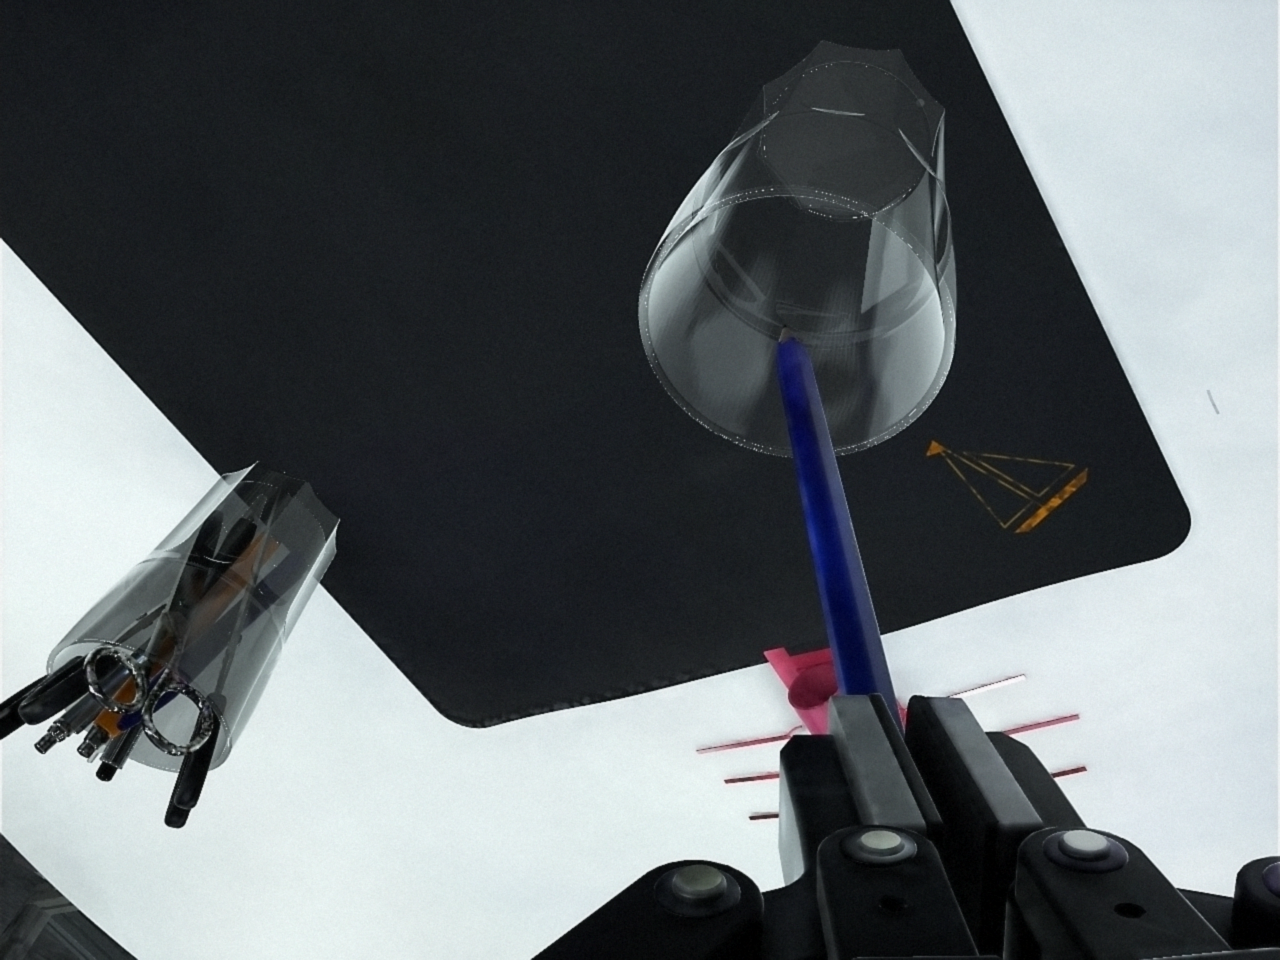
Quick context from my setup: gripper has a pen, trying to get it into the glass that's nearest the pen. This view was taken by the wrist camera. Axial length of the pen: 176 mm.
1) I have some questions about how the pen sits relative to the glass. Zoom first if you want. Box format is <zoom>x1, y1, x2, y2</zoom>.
<zoom>550, 10, 1090, 550</zoom>
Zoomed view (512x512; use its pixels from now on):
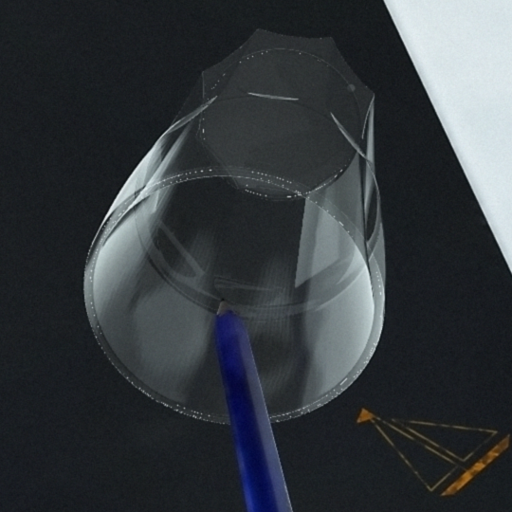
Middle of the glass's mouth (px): [229, 306]
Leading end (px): [222, 299]
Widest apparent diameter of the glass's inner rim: 284 px
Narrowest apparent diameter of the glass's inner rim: 238 px
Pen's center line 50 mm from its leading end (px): [242, 388]
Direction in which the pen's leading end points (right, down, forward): [0.01, -0.50, 0.87]
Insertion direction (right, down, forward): [0.24, -0.62, 0.75]
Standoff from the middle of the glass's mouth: 4.2 mm
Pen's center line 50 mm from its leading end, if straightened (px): [187, 418]
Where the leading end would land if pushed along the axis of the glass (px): [224, 290]
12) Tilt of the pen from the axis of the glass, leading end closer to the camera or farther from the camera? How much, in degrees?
Farther, 12°
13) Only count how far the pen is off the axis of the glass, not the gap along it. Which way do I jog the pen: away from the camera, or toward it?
away
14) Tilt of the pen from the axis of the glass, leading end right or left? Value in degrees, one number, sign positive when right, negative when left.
-11
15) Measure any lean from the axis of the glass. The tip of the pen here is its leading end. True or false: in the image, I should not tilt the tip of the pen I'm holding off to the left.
True
